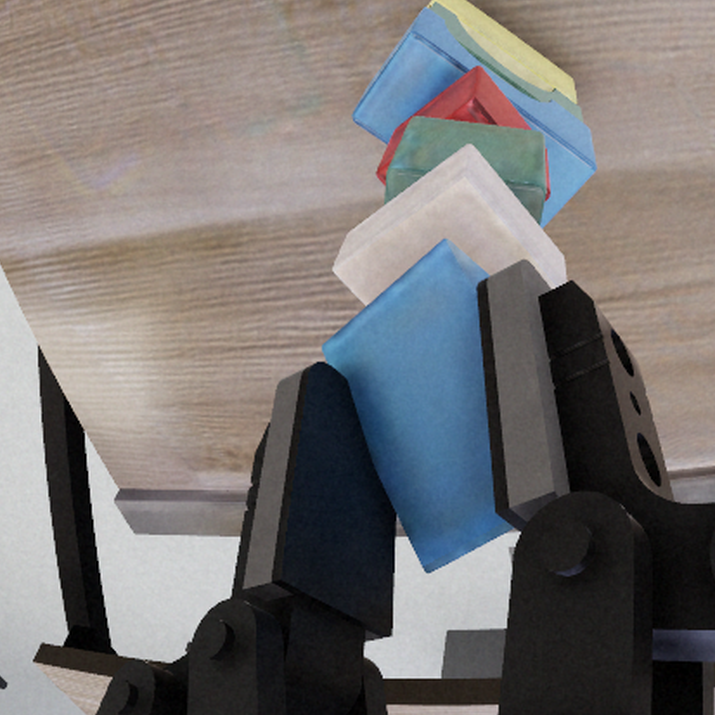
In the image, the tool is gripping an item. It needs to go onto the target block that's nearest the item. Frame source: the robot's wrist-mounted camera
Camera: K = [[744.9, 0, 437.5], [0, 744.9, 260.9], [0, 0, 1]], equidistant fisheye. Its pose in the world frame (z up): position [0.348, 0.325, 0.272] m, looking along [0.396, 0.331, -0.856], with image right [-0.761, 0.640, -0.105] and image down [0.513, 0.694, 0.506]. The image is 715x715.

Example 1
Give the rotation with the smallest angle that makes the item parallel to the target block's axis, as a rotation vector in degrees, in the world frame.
[0, 0, 0]
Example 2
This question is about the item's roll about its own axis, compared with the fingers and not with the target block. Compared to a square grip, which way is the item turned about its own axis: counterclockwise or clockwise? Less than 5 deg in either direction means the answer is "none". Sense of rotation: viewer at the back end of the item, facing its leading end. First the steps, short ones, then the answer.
Across its leading end, its midline runs from (379, 292) to (508, 398)
Square in the fingers, that would run from (395, 282) to (493, 406)
So it's rolled about 13° counterclockwise
Final answer: counterclockwise
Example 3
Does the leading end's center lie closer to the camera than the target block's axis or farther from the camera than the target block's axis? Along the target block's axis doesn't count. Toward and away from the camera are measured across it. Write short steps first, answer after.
Leading end at (447, 348), target block at (448, 285)
Gap along the axis ≈ 13.3 mm
Pushed straight on, it lands at (454, 301)
Its miss has a component of 15.0 px farther from the camera
Scale that way ≈ 4.87 px/mm
Offset = 15.0 / 4.87 = 3.1 mm
Final answer: farther
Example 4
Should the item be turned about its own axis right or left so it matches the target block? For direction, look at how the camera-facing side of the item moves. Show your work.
Across its leading end, its midline runs from (379, 292) to (508, 398)
Matched to the target block, that would run from (387, 286) to (501, 403)
So it's rolled about 6° left
Final answer: right
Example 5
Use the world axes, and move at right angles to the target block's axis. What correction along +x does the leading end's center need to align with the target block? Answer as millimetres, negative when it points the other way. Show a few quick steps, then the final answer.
Move right ≈ -1.5 mm, along [-0.68, 0.74, 0.00]
Move farther from the camera ≈ -3.1 mm, along [0.74, 0.68, 0.00]
x: -1.5 × -0.68 + -3.1 × 0.74 = -1.3 mm
Final answer: -1.3
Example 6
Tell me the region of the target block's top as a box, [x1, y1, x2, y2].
[326, 172, 571, 379]
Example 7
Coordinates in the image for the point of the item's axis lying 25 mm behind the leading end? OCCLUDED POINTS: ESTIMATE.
(429, 461)
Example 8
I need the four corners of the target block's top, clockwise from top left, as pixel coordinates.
(326, 272), (464, 172), (571, 298), (434, 379)
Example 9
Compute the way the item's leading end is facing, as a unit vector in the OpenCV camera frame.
[0.10, -0.51, 0.86]
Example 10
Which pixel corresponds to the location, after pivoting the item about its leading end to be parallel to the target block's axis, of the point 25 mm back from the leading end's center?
(428, 461)
